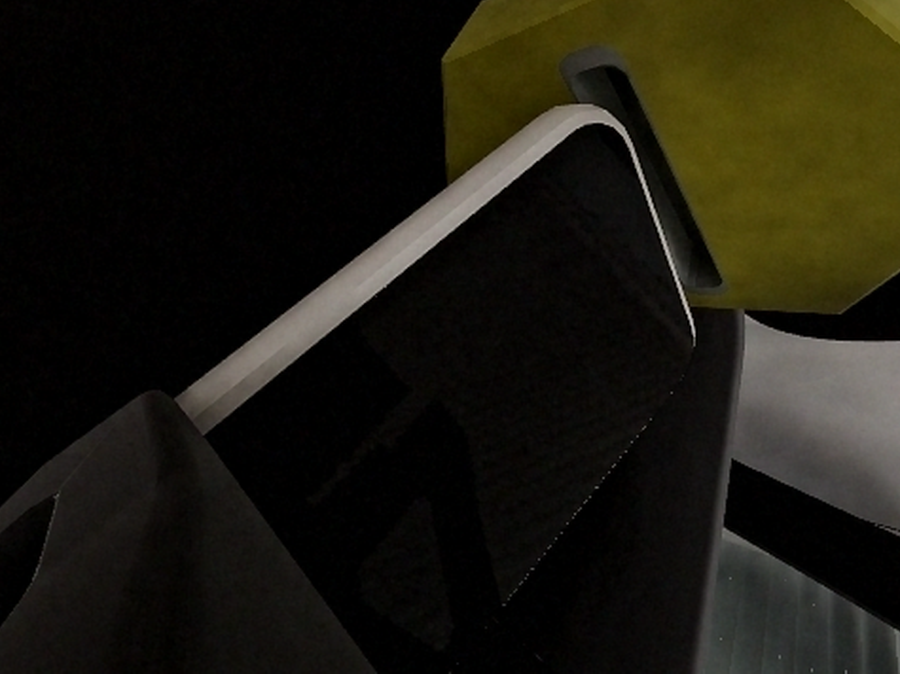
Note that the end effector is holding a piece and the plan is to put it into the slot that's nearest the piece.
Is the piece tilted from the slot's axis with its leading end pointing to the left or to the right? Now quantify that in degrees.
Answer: 25° right
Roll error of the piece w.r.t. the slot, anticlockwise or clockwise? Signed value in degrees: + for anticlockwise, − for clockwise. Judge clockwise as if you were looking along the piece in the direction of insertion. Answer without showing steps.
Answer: 1
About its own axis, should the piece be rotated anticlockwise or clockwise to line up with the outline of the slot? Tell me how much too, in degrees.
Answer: 1° clockwise
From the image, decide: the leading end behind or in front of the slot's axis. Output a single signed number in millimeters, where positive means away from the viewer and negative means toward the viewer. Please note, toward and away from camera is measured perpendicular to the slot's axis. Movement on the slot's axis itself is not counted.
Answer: -0.2
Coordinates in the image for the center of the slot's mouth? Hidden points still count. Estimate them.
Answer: (659, 200)
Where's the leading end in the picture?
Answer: (651, 235)
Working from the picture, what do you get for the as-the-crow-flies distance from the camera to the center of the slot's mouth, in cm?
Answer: 11.6 cm
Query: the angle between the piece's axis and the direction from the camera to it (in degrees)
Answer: 57
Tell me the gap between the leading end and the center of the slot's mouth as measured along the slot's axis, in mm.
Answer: 10.7
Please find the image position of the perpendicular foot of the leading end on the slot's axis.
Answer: (651, 236)
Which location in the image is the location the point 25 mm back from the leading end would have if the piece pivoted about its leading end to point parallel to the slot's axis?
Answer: (630, 334)
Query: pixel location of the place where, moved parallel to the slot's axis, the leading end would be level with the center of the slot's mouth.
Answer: (659, 200)
